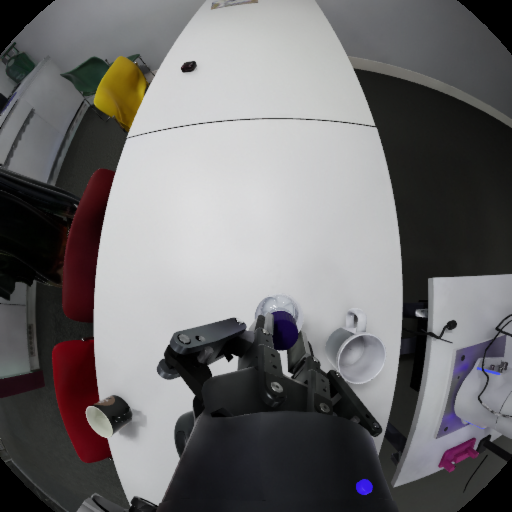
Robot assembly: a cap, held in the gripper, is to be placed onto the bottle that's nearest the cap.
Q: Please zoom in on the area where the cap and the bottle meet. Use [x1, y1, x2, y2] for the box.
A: [200, 270, 300, 370]
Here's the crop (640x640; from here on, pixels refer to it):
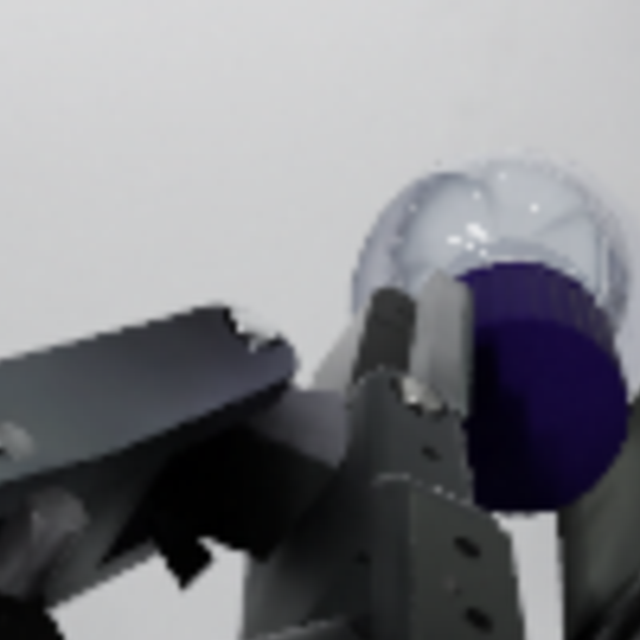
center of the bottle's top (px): (510, 329)
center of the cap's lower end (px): (511, 352)
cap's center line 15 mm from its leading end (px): (516, 392)
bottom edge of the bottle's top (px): (509, 418)
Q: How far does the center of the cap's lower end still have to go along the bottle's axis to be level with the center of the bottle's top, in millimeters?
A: Hard to tell from nearly end-on: roughly 12 to 37 mm. A look from the side would help.
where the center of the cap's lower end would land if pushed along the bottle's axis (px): (508, 326)
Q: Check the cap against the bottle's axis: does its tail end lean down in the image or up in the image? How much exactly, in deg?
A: 14° down
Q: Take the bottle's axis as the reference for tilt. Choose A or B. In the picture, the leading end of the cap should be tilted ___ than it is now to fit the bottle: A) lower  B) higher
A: A
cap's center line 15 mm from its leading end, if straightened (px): (512, 367)
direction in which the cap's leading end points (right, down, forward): [0.05, -0.07, 1.00]
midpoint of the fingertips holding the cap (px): (512, 397)
